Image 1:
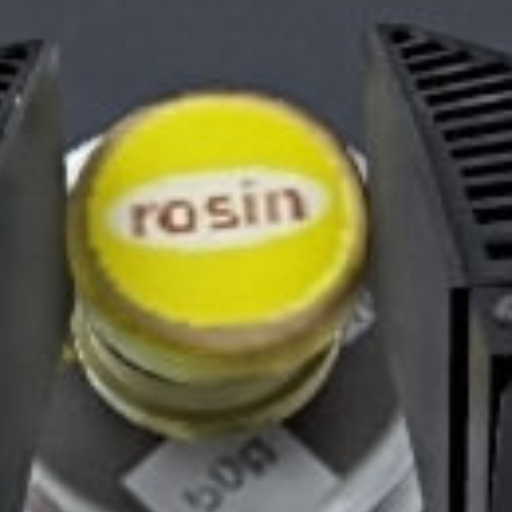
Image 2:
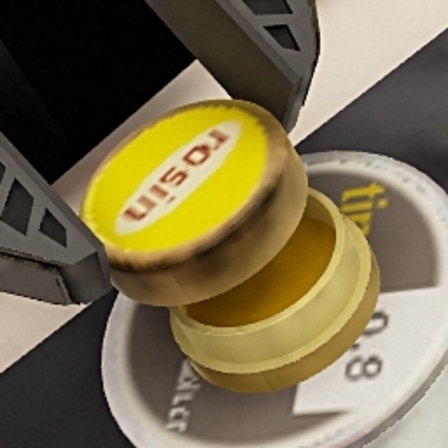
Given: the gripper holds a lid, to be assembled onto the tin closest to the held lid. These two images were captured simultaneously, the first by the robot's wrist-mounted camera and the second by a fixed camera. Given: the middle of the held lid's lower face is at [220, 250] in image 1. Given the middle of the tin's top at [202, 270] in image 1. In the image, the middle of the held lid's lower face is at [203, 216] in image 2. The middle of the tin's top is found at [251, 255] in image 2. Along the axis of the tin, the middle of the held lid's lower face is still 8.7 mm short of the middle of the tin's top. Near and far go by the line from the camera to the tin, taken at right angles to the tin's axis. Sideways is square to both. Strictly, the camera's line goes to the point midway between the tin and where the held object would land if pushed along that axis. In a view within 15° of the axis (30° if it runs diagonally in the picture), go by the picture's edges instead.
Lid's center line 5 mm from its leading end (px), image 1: [218, 226]
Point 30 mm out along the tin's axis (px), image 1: [181, 112]
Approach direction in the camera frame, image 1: [0.02, 0.45, 0.89]
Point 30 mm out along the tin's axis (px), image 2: [159, 97]
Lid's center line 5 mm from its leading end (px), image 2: [187, 191]
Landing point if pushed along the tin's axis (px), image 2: [228, 257]
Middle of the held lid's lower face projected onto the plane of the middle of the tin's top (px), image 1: [225, 290]
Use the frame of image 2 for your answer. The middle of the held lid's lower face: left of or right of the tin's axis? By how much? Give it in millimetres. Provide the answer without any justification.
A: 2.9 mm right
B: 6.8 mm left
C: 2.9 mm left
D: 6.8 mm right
C
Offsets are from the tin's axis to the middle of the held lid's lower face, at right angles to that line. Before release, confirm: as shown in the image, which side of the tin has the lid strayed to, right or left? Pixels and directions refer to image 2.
Left
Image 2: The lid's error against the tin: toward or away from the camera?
Away
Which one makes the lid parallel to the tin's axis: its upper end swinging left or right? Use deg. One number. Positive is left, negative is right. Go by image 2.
-1
